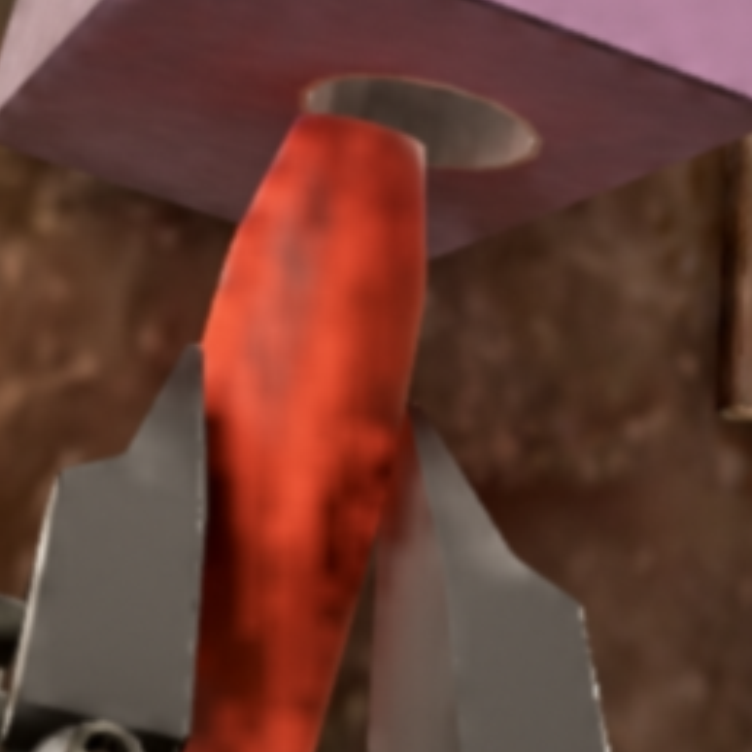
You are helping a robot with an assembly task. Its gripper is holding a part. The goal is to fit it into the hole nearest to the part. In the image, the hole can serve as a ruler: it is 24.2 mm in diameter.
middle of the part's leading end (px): (360, 134)
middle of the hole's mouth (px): (418, 124)
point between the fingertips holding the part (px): (297, 376)
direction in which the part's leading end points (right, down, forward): [0.24, -0.92, 0.30]
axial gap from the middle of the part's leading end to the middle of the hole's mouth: 2.8 mm
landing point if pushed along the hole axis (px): (365, 110)
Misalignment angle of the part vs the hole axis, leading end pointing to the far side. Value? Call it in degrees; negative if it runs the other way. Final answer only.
-6
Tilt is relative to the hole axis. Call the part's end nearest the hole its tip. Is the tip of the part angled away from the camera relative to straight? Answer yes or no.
no
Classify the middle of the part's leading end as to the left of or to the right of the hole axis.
left
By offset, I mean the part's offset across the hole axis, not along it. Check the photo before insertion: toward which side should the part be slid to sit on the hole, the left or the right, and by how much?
The right, 5.8 mm
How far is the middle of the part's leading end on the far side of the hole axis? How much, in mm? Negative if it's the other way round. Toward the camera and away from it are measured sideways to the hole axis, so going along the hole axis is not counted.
-0.9
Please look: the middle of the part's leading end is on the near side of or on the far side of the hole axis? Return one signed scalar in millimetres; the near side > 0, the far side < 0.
0.9
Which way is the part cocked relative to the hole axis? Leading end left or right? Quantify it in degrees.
1° right
